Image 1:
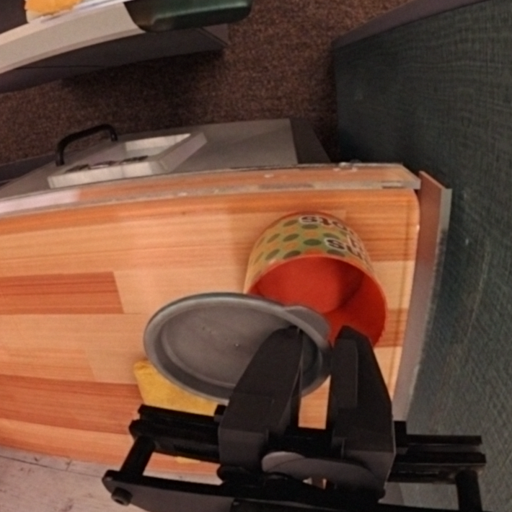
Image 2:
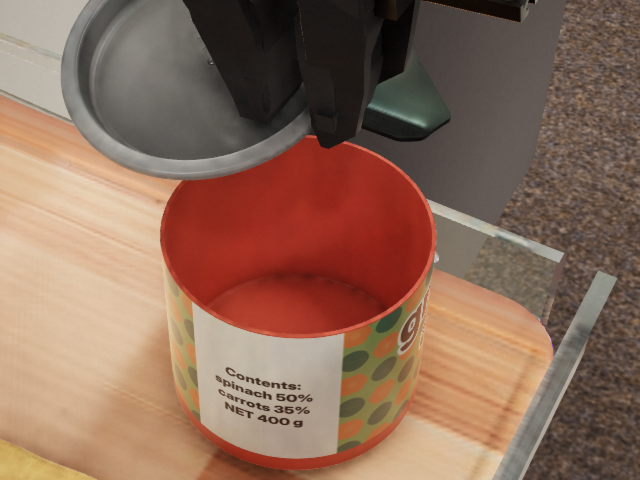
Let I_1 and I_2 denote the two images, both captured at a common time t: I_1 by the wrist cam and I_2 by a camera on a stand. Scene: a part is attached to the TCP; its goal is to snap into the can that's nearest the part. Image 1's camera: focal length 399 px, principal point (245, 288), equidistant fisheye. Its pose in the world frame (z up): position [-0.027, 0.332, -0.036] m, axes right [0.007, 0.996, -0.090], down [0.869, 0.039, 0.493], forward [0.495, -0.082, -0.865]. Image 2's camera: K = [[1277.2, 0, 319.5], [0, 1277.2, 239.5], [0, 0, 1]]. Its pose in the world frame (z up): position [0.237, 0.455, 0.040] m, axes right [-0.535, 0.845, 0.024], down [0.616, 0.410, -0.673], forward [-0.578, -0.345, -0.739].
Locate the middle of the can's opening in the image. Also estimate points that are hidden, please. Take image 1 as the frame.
(314, 322)

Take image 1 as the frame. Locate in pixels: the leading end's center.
(238, 346)

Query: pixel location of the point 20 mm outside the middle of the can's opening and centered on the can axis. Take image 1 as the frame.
(317, 352)

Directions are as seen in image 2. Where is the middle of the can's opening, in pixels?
(298, 228)

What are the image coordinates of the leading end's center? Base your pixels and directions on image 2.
(211, 66)

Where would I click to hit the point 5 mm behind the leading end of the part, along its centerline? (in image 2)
(206, 52)

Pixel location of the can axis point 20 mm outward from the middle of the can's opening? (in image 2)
(299, 166)

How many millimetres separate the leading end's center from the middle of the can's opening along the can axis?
29.0 mm

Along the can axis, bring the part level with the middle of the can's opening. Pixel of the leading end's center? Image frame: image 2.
(216, 159)

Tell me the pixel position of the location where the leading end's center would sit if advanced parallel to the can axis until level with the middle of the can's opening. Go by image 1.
(246, 303)

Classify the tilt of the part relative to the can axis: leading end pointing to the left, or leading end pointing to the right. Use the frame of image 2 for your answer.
right

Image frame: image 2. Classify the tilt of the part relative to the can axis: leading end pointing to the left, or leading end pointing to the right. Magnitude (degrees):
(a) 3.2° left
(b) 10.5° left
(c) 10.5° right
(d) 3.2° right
c

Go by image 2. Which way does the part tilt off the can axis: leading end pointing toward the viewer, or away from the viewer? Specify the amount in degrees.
away, 12.5°

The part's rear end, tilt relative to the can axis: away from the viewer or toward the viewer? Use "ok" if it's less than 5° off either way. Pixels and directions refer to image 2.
toward

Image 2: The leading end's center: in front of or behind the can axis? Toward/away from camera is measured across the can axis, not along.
behind

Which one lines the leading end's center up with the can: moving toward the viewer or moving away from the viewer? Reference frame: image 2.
toward

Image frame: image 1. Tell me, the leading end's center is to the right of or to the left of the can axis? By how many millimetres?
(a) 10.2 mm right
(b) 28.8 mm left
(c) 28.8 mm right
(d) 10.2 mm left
b

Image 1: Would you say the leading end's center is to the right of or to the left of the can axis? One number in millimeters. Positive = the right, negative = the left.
-28.8
